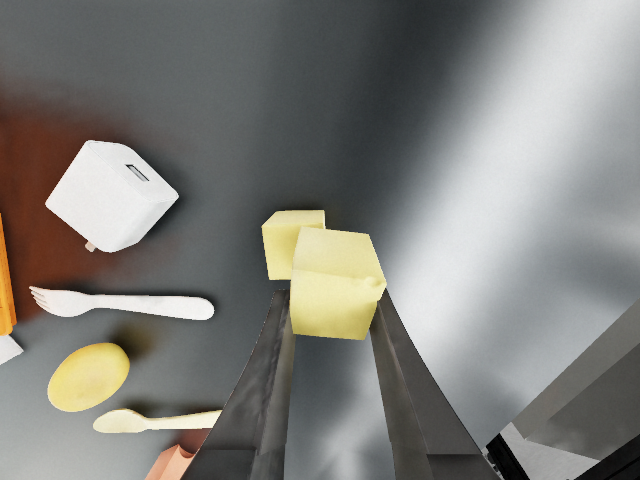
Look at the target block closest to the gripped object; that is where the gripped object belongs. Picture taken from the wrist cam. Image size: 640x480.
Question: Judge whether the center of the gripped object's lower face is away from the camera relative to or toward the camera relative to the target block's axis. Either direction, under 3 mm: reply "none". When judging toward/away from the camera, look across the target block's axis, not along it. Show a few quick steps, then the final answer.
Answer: Leading end at (330, 258), target block at (294, 253)
Gap along the axis ≈ 7.3 mm
Pushed straight on, it lands at (330, 252)
Its miss has a component of 7.7 px toward the camera
Scale that way ≈ 1.64 px/mm
Offset = 7.7 / 1.64 = 4.7 mm
Answer: Toward
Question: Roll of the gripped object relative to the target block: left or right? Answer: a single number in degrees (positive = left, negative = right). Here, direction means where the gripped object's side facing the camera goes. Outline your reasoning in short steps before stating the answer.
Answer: Across its leading end, its midline runs from (298, 254) to (361, 261)
Matched to the target block, that would run from (298, 258) to (362, 257)
So it's rolled about 9° right
Answer: -9
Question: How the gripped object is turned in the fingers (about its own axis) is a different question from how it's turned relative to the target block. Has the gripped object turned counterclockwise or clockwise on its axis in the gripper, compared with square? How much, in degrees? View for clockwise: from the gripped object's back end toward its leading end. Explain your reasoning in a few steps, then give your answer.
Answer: Across its leading end, its midline runs from (298, 254) to (361, 261)
Square in the fingers, that would run from (298, 259) to (362, 257)
So it's rolled about 10° clockwise
Answer: Clockwise, 10°
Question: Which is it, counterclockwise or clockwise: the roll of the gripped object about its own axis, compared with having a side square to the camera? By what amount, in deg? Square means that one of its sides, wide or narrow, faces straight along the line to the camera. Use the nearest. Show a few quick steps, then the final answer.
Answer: Across its leading end, its midline runs from (298, 254) to (361, 261)
Square to the camera, that would run from (298, 259) to (362, 257)
So it's rolled about 10° clockwise
Answer: Clockwise, 10°
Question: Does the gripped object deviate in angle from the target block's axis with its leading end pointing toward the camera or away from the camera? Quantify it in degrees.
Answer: Toward, 12°
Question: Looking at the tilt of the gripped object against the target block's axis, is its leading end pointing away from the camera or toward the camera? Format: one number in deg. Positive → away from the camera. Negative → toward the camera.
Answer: -12
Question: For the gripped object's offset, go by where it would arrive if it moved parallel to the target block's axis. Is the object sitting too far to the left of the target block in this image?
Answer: No
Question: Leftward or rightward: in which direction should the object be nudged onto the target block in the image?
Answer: Leftward
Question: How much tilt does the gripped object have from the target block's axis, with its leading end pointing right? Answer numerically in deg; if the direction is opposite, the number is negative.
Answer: -4
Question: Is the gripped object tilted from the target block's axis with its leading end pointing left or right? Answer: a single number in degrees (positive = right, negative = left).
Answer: -4
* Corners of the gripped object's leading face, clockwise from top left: (300, 225), (369, 233), (355, 285), (296, 279)
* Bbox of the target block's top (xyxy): [261, 223, 325, 280]
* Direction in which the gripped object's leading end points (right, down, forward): [0.02, -0.52, 0.86]
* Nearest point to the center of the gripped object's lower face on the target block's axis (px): (292, 258)
